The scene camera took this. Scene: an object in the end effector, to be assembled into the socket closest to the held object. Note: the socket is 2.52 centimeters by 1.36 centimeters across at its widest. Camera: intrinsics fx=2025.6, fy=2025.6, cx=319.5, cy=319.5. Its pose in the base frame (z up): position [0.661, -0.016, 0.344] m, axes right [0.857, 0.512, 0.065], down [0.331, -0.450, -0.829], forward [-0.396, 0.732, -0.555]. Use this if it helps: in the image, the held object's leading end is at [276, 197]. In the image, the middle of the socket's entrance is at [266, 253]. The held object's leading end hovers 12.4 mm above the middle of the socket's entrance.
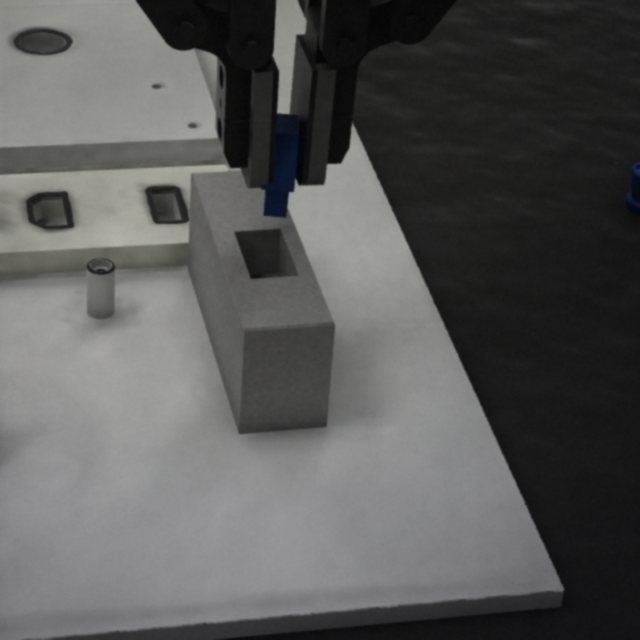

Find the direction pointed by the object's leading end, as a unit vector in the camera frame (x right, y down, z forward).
[-0.10, 0.76, 0.64]

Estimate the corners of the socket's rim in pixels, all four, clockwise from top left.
[234, 231], [280, 228], [298, 275], [250, 278]

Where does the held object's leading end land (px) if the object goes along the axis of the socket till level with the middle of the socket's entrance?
[273, 235]

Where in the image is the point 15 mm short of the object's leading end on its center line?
[280, 154]

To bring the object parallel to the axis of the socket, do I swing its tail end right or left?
Left

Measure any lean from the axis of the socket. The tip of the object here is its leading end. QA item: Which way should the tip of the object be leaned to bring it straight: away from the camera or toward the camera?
The tip should be leaned 6° toward the camera.

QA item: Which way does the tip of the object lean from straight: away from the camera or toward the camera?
The tip leans 6° away from the camera.

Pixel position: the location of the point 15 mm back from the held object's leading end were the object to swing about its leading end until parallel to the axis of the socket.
[278, 151]

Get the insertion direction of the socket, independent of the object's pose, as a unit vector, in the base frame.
[0.00, 0.00, -1.00]

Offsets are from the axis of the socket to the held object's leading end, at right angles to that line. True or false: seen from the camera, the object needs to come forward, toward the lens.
True

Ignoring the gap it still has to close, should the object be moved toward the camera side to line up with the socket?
Yes

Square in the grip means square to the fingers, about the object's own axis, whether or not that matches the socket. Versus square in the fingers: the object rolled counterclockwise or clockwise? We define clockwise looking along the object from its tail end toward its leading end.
Clockwise

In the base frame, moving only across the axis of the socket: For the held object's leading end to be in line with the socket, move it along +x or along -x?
+x

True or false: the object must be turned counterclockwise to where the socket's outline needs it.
True

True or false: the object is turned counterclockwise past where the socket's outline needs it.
False

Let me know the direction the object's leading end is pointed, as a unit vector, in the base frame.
[-0.08, 0.08, -0.99]
